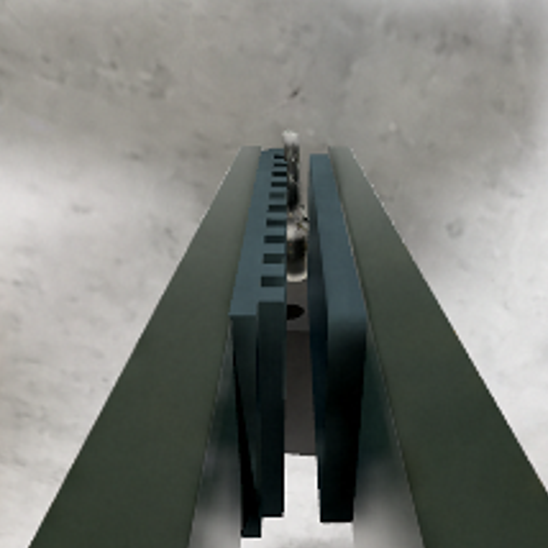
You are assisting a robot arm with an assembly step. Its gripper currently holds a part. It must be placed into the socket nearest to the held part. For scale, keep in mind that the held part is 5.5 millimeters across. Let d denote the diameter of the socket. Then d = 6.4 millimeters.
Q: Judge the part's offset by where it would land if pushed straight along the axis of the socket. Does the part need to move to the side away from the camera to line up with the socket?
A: Yes

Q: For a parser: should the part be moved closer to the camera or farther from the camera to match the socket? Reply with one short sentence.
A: It should be moved farther from the camera.

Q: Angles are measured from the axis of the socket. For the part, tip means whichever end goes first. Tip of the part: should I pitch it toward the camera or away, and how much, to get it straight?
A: Toward, 20.1°

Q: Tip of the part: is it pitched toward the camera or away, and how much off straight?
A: Away, 20.1°
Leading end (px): (294, 273)
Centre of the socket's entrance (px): (287, 311)
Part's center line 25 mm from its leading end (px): (291, 143)
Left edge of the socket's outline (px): (270, 312)
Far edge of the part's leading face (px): (293, 261)
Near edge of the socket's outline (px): (287, 320)
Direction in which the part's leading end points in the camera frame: [0.00, 0.79, 0.61]
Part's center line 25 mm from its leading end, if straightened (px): (286, 124)
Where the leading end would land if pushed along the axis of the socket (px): (297, 329)
